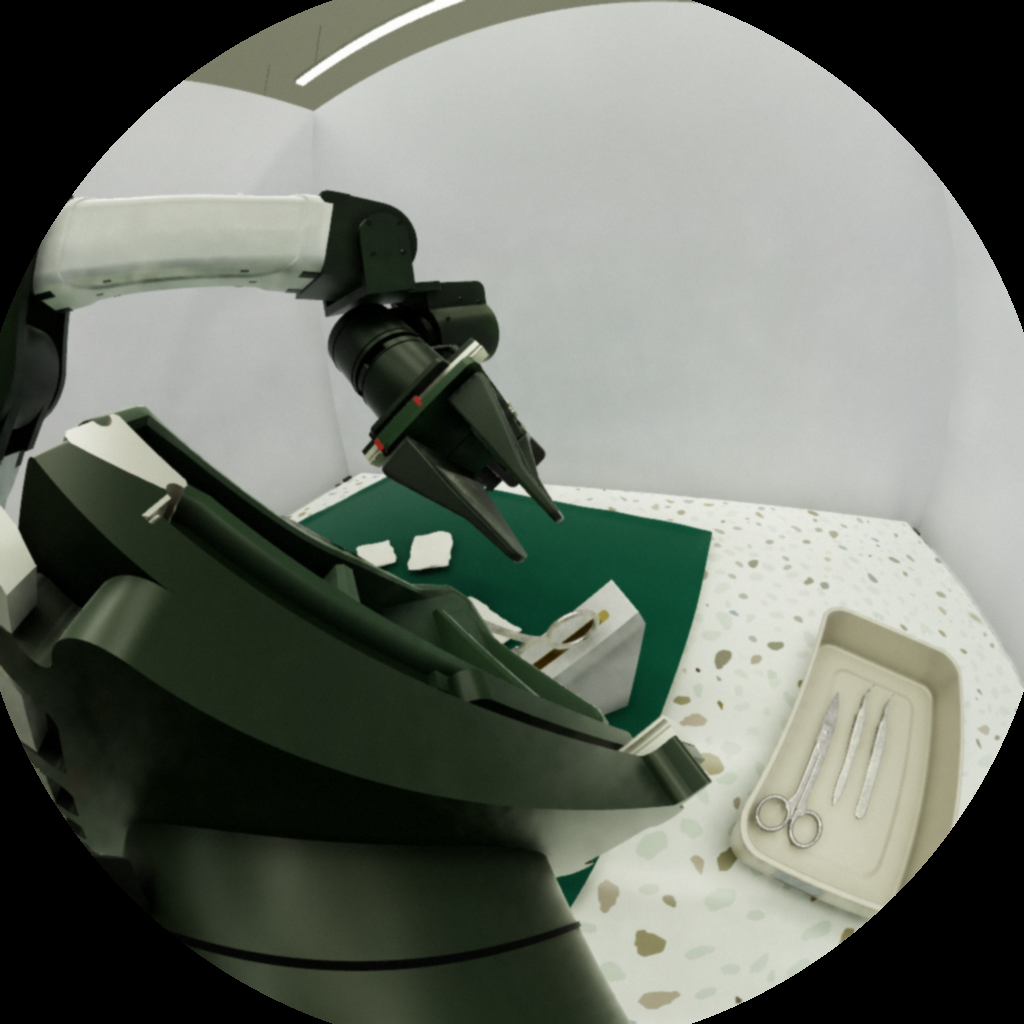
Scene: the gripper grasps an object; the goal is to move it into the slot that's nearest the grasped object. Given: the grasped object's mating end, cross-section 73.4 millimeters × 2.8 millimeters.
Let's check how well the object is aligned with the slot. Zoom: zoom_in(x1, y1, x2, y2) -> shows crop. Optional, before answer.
zoom_in(470, 540, 680, 750)
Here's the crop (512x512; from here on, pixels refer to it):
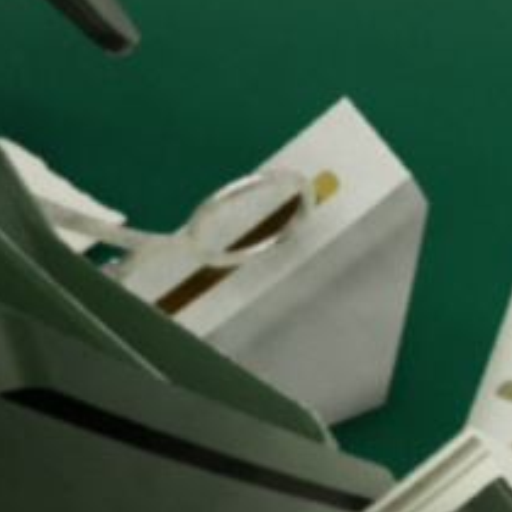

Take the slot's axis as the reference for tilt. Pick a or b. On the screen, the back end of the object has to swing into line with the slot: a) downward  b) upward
a
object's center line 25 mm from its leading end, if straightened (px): (149, 307)

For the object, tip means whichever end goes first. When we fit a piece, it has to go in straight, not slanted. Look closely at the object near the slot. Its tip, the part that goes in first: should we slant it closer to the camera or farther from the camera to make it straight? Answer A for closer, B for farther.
B

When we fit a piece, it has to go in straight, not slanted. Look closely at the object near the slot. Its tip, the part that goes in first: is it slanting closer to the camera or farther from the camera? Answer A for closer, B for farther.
A
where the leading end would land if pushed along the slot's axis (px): (197, 312)
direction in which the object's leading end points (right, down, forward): [0.58, 0.53, 0.61]
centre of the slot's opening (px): (173, 302)
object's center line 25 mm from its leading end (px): (124, 281)

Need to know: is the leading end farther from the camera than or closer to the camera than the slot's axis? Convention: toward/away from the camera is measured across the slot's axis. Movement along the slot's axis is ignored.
closer

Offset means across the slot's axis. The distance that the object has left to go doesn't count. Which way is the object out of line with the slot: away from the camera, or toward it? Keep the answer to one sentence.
It is out of line toward the camera.
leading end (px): (194, 312)
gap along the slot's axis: 2 mm
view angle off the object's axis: 34°
